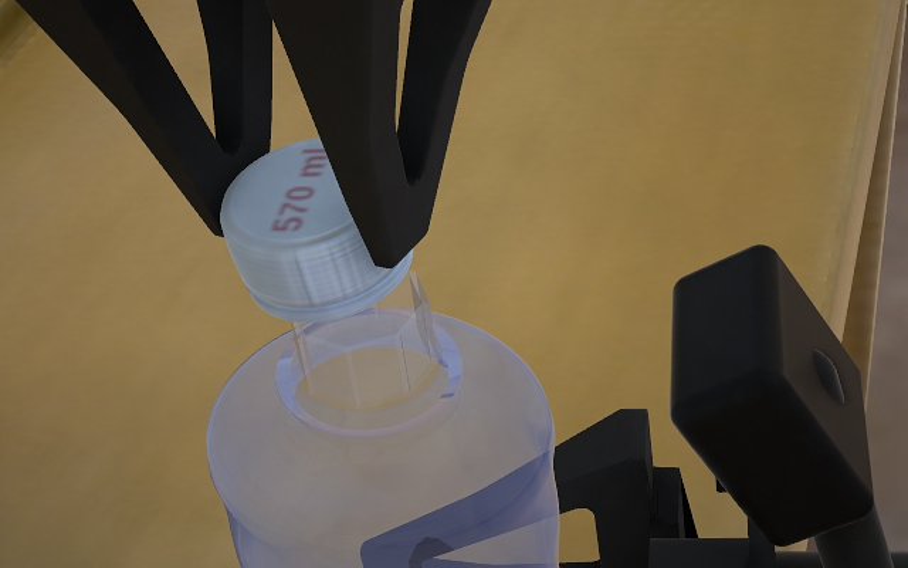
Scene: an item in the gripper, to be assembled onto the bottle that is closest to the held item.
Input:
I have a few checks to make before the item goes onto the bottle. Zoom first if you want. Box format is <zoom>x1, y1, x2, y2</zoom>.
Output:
<zoom>140, 120, 450, 430</zoom>
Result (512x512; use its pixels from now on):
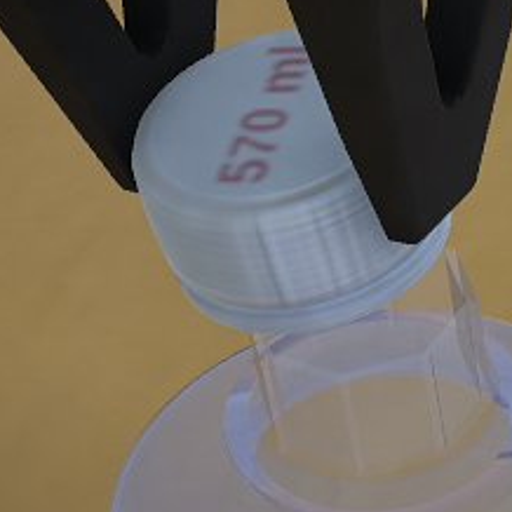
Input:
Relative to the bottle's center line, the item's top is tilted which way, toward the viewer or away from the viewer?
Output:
toward
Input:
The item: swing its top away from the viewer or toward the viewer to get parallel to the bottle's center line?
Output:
away
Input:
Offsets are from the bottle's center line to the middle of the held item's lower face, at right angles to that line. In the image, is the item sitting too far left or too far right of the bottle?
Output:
Left
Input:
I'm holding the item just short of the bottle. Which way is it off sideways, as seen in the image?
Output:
Left.
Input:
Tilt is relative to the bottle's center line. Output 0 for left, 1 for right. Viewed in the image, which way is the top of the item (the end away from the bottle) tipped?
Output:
0
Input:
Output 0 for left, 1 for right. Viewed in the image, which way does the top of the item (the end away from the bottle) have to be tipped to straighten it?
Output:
1
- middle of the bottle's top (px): [359, 302]
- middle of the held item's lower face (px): [314, 238]
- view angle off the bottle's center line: 51°
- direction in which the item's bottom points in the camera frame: [0.19, 0.73, 0.66]
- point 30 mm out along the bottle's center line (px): [320, 90]
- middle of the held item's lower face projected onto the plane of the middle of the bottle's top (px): [327, 306]
